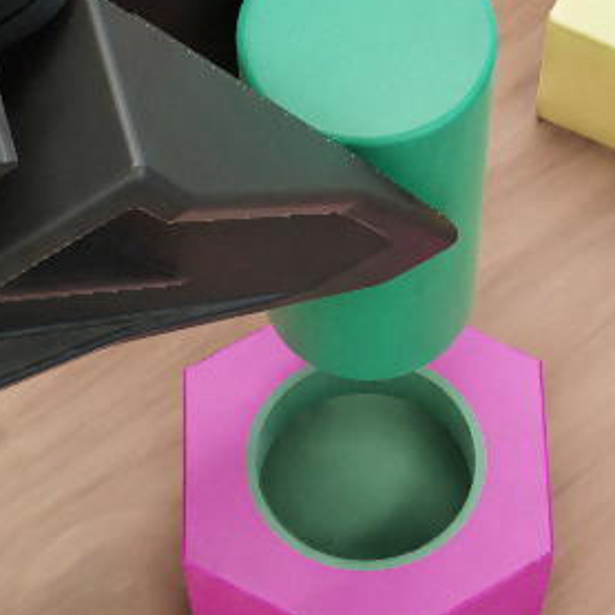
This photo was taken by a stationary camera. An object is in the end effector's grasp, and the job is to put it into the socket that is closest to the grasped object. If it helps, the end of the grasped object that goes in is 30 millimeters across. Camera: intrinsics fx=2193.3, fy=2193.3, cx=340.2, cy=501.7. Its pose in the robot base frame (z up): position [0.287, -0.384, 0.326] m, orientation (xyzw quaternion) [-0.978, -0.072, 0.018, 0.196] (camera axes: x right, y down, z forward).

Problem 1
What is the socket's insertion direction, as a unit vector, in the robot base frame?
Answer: [0.00, 0.00, -1.00]
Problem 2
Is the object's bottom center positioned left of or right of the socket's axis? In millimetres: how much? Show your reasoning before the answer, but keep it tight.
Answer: Bottom at (368, 286), socket at (365, 458)
Gap along the axis ≈ 23.5 mm
Pushed straight in, it lands at (367, 361)
Its miss has a component of 1.2 px right
Scale that way ≈ 6.77 px/mm
Offset = 1.2 / 6.77 = 0.2 mm
Final answer: 0.2 mm right
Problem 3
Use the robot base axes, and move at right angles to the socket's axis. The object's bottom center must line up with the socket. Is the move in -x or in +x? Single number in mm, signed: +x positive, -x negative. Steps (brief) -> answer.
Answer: Move right ≈ -0.2 mm, along [0.99, 0.13, 0.00]
Move away from the camera ≈ -15.8 mm, along [-0.13, 0.99, 0.00]
x: -0.2 × 0.99 + -15.8 × -0.13 = 1.9 mm
Final answer: 1.9
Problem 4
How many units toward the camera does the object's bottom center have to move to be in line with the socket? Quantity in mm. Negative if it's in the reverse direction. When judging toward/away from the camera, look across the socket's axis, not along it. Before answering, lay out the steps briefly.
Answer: Bottom at (368, 286), socket at (365, 458)
Gap along the axis ≈ 23.5 mm
Pushed straight in, it lands at (367, 361)
Its miss has a component of 96.9 px away from the camera
Scale that way ≈ 6.14 px/mm
Offset = 96.9 / 6.14 = 15.8 mm
Final answer: 15.8
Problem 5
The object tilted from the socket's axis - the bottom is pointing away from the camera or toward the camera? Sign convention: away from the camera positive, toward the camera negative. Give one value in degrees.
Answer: 0
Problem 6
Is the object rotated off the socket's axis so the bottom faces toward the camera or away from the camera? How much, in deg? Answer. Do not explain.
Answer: 0°
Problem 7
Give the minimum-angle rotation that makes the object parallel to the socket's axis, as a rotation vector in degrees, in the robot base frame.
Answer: [0, -1, 0]
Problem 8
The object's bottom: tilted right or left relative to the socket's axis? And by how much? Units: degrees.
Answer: 1° left
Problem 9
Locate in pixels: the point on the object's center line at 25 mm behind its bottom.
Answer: (371, 193)
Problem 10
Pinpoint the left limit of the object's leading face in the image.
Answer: (261, 285)
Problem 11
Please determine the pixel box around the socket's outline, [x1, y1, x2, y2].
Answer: [255, 360, 475, 560]
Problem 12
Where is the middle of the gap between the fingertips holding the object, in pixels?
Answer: (381, 157)
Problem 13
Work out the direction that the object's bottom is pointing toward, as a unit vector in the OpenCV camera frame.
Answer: [0.00, 0.39, 0.92]
